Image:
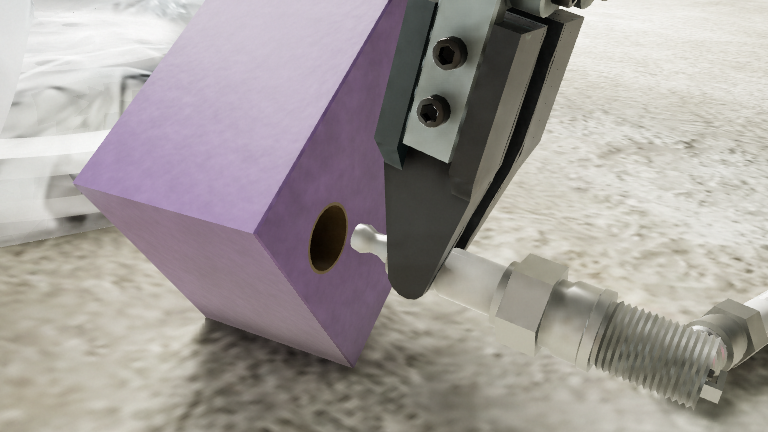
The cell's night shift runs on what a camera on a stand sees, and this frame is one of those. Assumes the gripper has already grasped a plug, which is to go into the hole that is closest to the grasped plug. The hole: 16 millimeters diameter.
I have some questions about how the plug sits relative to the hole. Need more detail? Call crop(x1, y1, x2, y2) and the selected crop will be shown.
crop(150, 2, 580, 432)
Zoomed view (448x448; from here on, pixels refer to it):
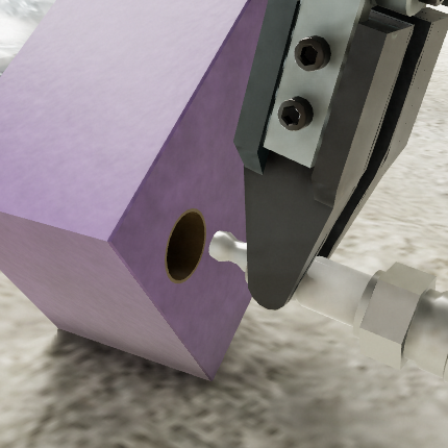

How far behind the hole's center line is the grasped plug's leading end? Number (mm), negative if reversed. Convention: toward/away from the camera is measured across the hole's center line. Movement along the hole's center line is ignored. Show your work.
Leading end at (216, 243), hole at (186, 246)
Gap along the axis ≈ 13.7 mm
Pushed straight in, it lands at (160, 228)
Its miss has a component of 29.2 px toward the viewer
Scale that way ≈ 2.27 px/mm
Offset = 29.2 / 2.27 = 12.9 mm
Final answer: -12.9

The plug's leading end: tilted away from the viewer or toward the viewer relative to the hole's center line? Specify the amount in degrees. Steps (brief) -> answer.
If it were straight, the plug would be seen about 63° from end-on
It's seen about 65° from end-on
Its rear end leans 65 - 63 = 2° away from the viewer, so its leading end points toward the viewer
Final answer: toward, 2°
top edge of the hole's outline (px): (195, 212)
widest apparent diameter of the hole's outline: 71 px
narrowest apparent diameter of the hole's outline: 34 px
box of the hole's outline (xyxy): [166, 211, 204, 280]
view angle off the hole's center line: 61°
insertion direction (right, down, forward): [-0.88, -0.22, 0.43]
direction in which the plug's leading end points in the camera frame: [-0.86, -0.32, 0.40]
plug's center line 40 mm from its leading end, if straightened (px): (403, 292)
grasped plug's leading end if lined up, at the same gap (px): (239, 260)
